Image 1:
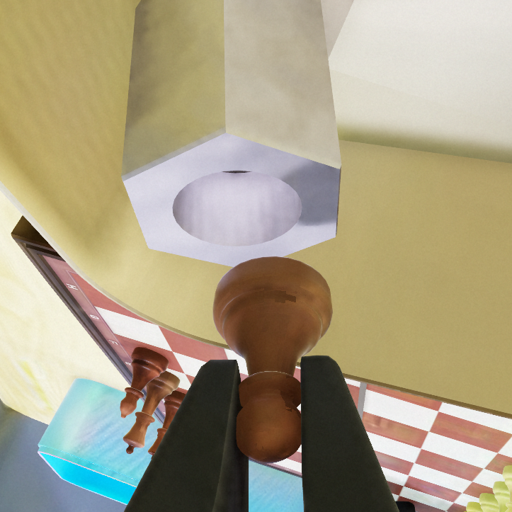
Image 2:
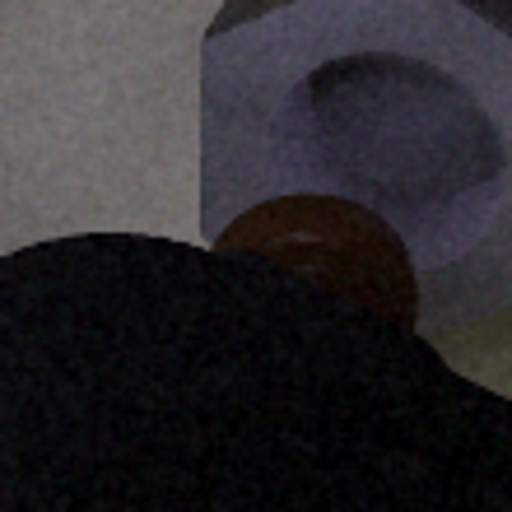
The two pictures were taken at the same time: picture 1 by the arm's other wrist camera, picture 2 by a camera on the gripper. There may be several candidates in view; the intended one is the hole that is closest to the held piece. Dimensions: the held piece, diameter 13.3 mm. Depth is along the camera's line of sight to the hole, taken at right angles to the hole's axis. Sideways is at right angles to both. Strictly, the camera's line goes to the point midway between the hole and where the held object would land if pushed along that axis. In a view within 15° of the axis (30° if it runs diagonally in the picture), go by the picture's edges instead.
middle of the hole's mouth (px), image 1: [237, 211]
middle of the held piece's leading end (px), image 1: [273, 296]
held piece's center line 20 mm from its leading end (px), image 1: [272, 454]
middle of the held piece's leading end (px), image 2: [308, 280]
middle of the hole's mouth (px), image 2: [386, 164]
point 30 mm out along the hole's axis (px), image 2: [280, 389]
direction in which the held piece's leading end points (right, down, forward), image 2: [-0.05, -0.58, 0.81]
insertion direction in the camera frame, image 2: [0.18, -0.48, 0.86]
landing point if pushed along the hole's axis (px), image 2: [348, 200]
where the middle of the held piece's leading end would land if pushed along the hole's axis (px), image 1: [268, 212]
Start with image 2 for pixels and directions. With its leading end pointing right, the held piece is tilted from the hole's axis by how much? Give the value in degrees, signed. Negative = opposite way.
-15
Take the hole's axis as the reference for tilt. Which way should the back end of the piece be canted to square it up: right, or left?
It should be canted left.
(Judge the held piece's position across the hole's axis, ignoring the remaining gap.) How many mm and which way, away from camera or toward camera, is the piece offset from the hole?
4 mm away from the camera.
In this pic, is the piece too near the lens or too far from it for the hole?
Too far
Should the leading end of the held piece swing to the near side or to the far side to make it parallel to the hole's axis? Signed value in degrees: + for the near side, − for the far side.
0
